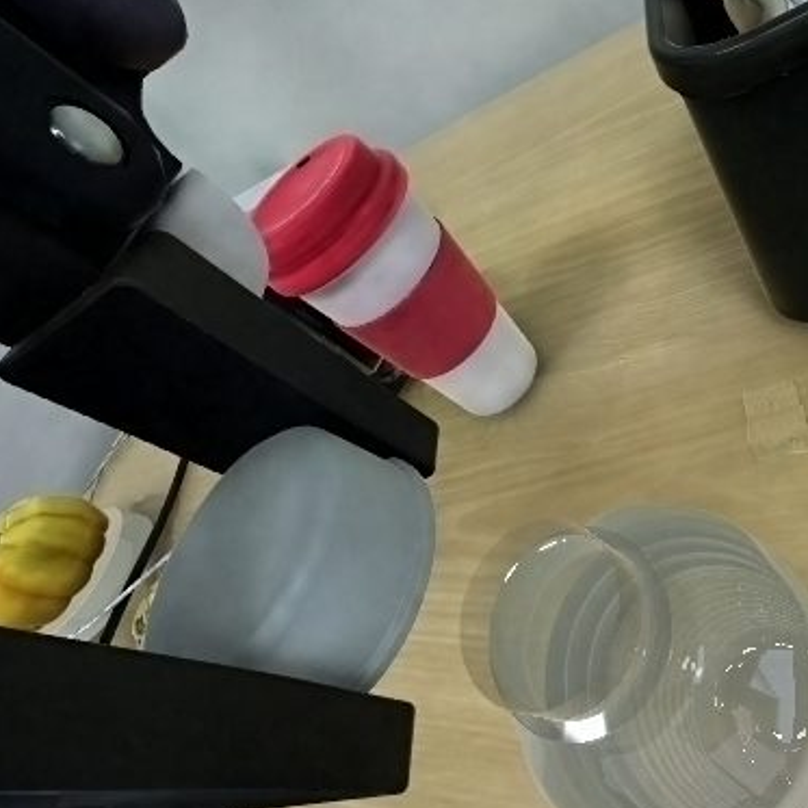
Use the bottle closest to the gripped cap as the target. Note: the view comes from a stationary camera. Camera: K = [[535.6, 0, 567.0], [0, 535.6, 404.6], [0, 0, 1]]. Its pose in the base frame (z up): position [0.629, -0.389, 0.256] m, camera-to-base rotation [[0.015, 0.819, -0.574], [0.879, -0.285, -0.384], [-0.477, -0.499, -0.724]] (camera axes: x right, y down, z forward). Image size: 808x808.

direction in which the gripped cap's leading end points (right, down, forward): [0.53, 0.49, 0.69]
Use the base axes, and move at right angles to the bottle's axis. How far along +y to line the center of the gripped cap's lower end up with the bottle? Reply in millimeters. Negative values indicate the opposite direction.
10.9
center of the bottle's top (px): (560, 619)
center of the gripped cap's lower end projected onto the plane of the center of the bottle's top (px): (498, 633)
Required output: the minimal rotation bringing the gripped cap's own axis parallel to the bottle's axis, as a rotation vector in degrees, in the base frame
[-4, 1, 0]
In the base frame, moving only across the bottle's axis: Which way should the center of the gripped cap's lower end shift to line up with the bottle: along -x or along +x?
-x
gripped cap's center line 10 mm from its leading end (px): (253, 553)
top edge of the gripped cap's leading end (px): (395, 459)
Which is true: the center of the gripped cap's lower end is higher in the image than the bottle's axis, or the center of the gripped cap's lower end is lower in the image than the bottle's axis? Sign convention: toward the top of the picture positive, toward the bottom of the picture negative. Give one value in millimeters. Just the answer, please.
-4.8
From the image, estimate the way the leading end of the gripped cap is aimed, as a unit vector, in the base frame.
[0.01, 0.06, -1.00]
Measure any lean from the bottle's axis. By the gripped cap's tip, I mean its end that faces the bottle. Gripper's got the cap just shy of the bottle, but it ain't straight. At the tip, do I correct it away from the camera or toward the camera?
Away
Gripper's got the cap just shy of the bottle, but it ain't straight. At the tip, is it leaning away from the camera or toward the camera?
Toward
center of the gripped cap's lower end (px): (338, 580)
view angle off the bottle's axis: 31.7 degrees
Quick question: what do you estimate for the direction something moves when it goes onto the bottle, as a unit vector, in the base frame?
[0.00, 0.00, -1.00]
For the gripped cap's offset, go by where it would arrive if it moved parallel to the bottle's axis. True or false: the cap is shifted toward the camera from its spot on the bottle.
False
